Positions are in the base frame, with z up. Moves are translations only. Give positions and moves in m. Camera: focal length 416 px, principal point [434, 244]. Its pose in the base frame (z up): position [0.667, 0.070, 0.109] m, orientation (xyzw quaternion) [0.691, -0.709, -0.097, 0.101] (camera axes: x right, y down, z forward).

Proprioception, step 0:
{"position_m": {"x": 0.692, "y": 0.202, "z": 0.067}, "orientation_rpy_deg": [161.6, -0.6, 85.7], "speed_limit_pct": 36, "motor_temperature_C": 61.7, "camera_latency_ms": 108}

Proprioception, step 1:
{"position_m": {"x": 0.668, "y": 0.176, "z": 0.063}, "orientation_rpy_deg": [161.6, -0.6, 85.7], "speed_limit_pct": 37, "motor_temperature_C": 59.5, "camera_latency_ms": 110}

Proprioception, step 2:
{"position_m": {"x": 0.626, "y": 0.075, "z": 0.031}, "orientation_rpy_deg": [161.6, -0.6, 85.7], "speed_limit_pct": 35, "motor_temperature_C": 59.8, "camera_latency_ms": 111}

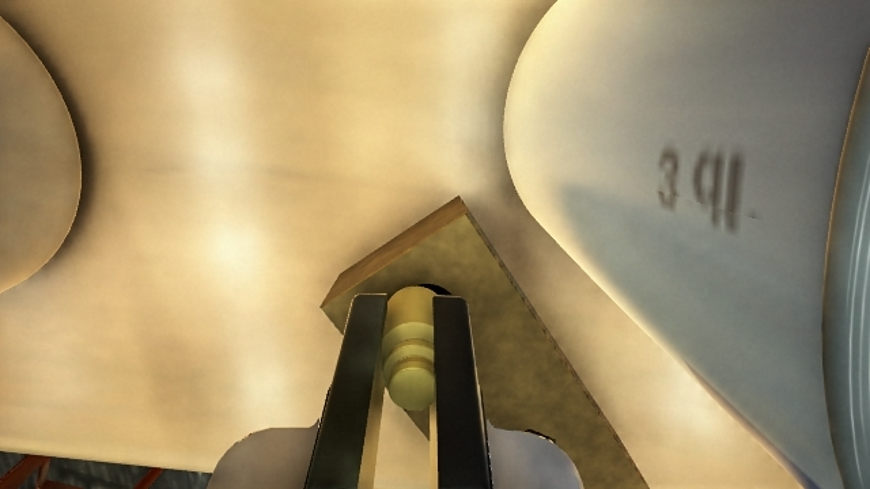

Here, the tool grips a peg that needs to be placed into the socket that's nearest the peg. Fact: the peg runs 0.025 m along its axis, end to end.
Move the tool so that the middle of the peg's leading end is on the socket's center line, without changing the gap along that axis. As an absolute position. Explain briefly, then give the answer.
Now at {"x": 0.626, "y": 0.075, "z": 0.031}
Move by {"x": -0.002, "y": -0.002, "z": 0.000}
x: 0.626 - 0.002 = 0.624
y: 0.075 - 0.002 = 0.073
z: 0.031 + 0.000 = 0.031
So: {"x": 0.624, "y": 0.073, "z": 0.031}
